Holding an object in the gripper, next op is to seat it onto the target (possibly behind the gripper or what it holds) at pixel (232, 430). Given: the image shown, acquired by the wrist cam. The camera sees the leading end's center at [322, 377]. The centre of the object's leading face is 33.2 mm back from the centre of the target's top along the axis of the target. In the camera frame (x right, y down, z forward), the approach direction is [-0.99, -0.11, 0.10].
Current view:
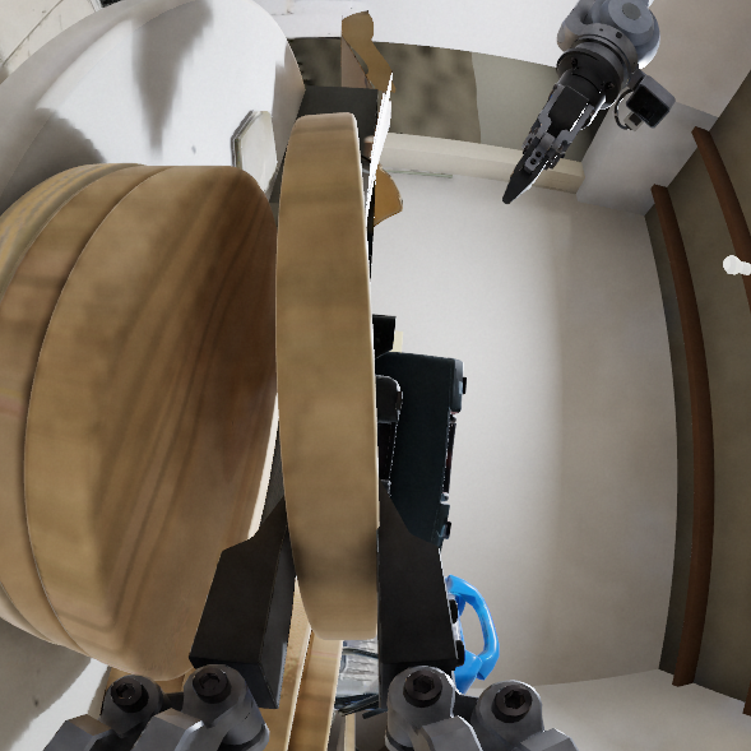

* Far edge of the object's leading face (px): [337, 390]
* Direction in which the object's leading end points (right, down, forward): [-1.00, 0.05, 0.08]
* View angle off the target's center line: 74 deg
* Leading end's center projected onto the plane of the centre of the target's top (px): [244, 368]

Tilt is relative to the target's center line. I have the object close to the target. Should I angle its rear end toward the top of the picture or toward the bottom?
Bottom

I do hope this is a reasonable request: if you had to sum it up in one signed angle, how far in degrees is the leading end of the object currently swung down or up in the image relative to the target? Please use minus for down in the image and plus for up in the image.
-9°

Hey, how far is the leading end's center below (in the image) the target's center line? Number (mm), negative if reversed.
-26

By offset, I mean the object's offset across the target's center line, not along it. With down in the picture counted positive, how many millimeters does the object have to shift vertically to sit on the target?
26 mm

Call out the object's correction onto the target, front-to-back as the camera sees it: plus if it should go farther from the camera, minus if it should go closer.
-7 mm

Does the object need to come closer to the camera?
Yes.
